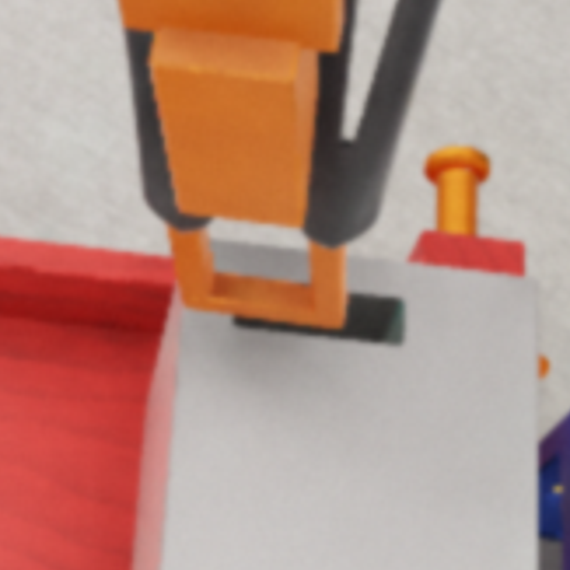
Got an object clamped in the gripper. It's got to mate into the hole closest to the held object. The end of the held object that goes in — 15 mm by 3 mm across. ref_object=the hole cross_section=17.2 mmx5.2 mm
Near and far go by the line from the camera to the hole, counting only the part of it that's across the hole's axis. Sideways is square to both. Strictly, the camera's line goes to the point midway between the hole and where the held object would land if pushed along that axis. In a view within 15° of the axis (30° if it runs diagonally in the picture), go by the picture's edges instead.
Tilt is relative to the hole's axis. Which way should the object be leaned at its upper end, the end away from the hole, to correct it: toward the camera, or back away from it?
Back away from it
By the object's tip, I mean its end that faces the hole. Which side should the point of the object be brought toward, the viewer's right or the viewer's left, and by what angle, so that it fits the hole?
The viewer's left, 11°
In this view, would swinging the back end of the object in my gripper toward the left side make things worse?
Yes
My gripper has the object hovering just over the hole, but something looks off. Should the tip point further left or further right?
Further left.
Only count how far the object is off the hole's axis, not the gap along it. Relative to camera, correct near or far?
Far
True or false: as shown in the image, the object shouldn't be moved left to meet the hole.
True
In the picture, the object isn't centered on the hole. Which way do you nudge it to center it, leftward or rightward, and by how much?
Rightward, 5.1 mm
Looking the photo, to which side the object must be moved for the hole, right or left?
Right
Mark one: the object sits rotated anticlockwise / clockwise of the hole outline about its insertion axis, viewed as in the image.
clockwise
